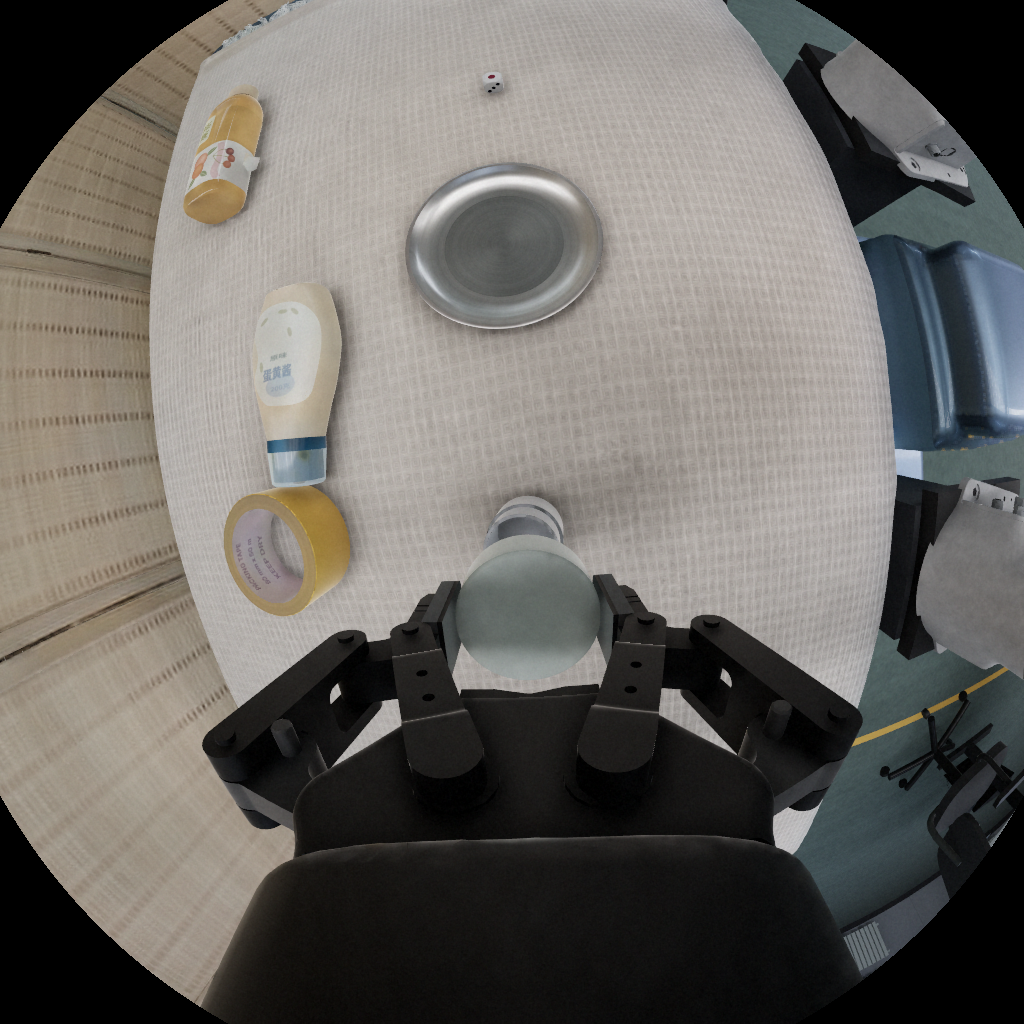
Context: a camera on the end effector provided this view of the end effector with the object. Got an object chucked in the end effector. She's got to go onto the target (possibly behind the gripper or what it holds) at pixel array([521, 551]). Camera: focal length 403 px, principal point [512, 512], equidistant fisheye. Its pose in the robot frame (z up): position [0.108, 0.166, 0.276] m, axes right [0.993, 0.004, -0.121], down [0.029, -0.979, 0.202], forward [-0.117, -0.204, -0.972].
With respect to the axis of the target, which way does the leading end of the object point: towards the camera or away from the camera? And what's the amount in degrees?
2° away

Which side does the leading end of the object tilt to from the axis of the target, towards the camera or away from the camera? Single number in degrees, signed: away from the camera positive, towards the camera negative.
+2

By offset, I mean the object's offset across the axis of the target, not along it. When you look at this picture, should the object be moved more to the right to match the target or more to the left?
left

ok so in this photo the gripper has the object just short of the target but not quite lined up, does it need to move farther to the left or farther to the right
farther to the left

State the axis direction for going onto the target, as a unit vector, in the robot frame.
[0.00, 0.00, -1.00]

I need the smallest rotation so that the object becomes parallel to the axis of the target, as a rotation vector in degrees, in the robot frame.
[1, -5, 0]

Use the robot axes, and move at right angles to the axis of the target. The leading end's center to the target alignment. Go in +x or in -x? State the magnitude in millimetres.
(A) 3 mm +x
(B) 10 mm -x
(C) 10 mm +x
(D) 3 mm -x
B

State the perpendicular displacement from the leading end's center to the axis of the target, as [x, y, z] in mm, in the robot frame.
[-9.8, -4.7, 0.0]

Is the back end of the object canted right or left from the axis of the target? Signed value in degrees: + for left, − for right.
-5

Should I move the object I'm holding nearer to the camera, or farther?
I should move it farther.

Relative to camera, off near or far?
Near
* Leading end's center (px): [527, 596]
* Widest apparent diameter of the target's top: 78 px
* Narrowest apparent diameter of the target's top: 72 px
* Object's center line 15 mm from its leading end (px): [527, 612]
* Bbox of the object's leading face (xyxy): [463, 534, 591, 651]
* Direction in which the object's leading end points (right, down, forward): [0.03, -0.19, 0.98]
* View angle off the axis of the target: 18°
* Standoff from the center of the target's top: 74 mm
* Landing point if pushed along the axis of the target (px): [538, 544]
